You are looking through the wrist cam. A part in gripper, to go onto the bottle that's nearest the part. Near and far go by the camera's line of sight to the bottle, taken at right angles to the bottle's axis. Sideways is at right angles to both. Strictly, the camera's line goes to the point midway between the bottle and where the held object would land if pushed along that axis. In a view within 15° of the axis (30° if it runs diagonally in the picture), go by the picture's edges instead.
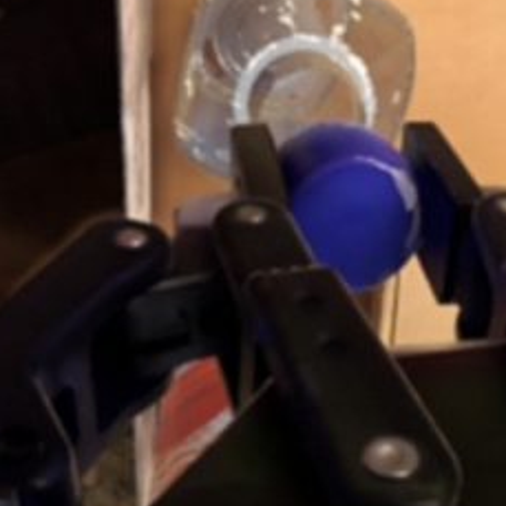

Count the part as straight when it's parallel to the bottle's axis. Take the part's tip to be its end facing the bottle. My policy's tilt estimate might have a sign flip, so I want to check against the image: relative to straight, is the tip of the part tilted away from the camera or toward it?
The tip is tilted toward the camera.
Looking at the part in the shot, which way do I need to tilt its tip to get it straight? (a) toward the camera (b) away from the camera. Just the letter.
b
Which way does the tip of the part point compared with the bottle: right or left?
Left
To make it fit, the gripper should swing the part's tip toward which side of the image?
Right
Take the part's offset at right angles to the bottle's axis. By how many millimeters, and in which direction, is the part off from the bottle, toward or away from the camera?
12 mm away from the camera
